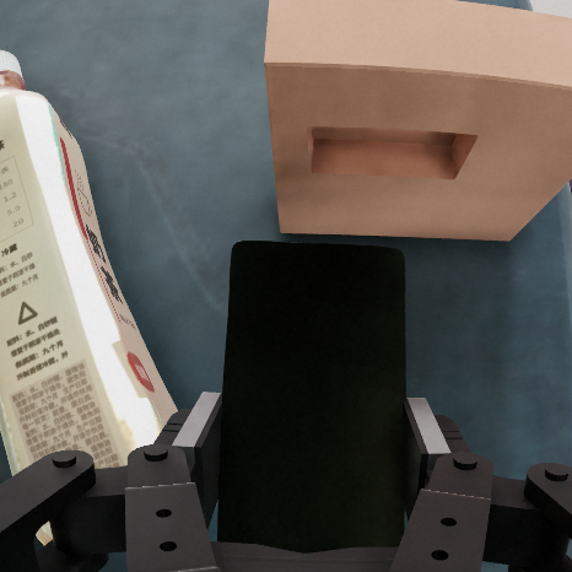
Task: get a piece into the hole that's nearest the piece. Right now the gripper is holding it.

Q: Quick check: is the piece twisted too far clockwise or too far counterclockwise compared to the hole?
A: clockwise

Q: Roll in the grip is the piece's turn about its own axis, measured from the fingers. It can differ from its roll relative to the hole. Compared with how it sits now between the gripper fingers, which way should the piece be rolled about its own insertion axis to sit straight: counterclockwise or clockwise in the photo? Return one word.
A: counterclockwise

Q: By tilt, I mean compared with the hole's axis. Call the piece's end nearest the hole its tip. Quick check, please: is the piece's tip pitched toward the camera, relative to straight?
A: No

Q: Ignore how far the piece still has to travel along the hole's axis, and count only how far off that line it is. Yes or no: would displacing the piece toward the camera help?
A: Yes

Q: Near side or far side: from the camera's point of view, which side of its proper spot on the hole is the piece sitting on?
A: Far side

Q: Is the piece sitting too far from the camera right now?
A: Yes

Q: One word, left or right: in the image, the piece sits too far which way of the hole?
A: left

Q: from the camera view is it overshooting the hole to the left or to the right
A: to the left

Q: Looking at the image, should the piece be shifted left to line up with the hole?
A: No
